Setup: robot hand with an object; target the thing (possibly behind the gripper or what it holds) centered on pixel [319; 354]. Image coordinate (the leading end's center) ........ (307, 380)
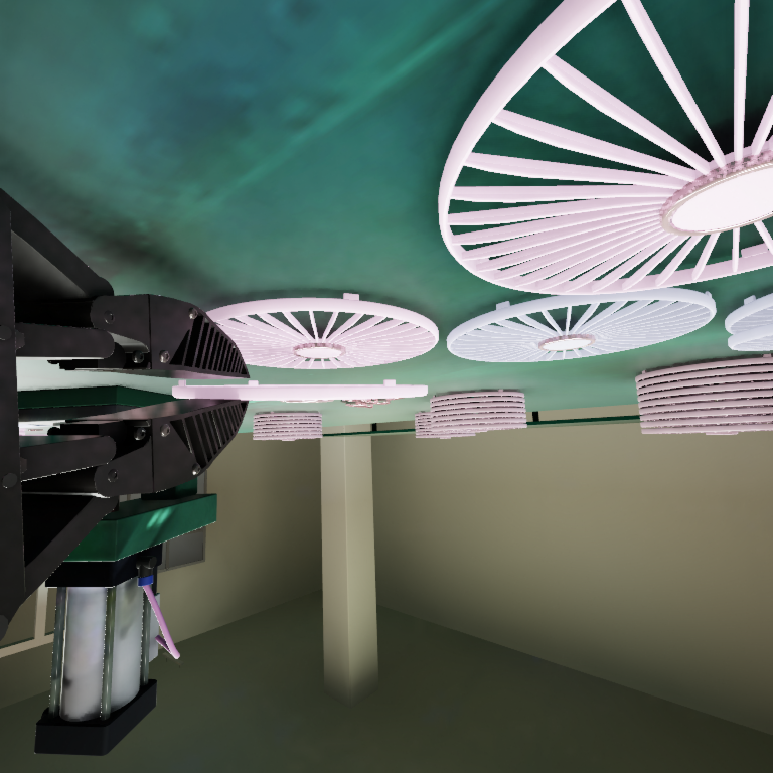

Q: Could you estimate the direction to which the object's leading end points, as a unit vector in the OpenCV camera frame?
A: [0.00, -1.00, -0.01]

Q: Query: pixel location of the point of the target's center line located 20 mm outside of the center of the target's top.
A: (319, 387)

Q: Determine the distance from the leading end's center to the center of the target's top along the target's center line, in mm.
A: 15.4 mm

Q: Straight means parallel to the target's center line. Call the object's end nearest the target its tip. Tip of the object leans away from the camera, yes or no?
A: No

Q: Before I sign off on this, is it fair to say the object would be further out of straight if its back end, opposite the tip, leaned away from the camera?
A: Yes

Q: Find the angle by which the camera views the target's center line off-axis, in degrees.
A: 77.7°

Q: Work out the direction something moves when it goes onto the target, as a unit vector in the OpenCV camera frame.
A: [-0.04, -0.99, 0.13]

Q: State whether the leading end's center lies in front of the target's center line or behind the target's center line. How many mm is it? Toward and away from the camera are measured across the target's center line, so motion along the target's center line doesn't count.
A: Can't tell exactly from this view: probably between 7.0 mm in front and 6.0 mm behind. A closer look or another angle would help.

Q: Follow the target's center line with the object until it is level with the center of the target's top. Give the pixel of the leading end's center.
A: (307, 355)
